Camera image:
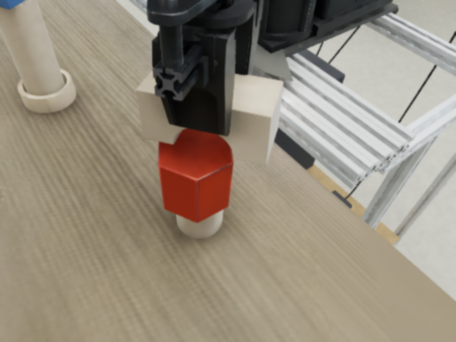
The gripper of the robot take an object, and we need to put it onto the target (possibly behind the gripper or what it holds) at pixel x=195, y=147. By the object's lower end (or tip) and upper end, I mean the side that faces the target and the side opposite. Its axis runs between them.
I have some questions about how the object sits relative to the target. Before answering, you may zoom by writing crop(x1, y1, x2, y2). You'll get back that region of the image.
crop(110, 50, 310, 250)
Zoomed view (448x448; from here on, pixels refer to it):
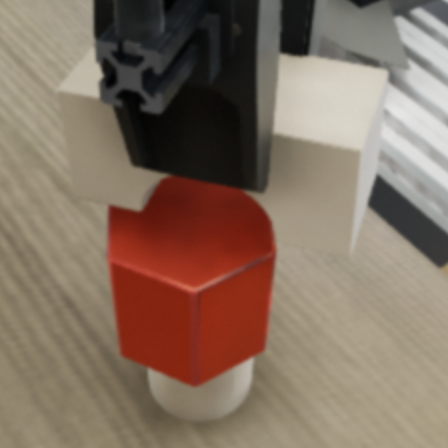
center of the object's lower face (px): (228,187)
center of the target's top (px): (191,219)
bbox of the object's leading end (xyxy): [73, 125, 376, 259]
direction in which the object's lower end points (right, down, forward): [-0.04, 0.70, 0.71]
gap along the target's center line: 10.2 mm
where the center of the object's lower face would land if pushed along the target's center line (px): (227,217)

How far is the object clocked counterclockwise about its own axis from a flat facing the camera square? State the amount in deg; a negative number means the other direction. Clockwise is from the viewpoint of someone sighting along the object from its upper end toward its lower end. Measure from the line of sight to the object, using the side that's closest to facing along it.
-18

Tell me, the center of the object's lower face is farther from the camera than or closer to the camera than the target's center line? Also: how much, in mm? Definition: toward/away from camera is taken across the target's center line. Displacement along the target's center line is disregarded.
0.7 mm farther

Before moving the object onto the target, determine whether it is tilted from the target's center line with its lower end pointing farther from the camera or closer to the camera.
closer

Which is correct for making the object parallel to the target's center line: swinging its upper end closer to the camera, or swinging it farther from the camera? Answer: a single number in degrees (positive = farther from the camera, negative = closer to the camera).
-5
